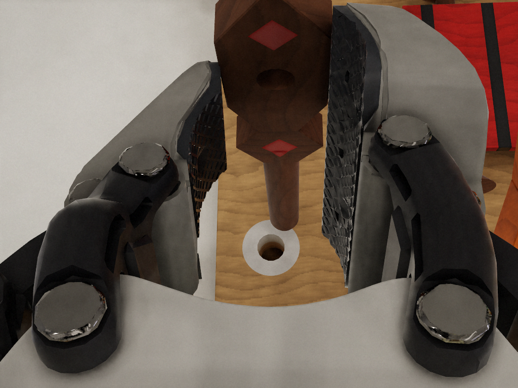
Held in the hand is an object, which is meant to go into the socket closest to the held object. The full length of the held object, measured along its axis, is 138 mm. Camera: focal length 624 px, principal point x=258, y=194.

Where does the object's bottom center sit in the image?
x=284, y=220
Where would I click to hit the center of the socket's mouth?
x=270, y=247
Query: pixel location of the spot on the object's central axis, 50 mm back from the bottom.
x=281, y=167
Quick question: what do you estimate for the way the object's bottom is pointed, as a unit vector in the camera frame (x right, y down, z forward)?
[0.06, 0.37, 0.93]
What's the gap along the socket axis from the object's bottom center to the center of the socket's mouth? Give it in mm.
Unclear when looking along the axis: probably 3 to 31 mm. A look from the side would settle it.
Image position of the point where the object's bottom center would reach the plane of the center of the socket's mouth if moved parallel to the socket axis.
x=285, y=235
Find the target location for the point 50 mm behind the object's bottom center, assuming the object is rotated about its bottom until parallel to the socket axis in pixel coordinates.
x=280, y=176
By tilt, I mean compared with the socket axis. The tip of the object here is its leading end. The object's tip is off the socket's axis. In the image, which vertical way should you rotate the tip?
Up
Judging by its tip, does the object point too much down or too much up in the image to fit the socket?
down
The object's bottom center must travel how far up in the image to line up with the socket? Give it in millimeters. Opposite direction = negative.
-5.1
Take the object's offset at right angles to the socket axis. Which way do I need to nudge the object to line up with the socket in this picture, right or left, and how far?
Left, 6.3 mm
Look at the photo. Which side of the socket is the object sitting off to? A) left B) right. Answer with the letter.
B
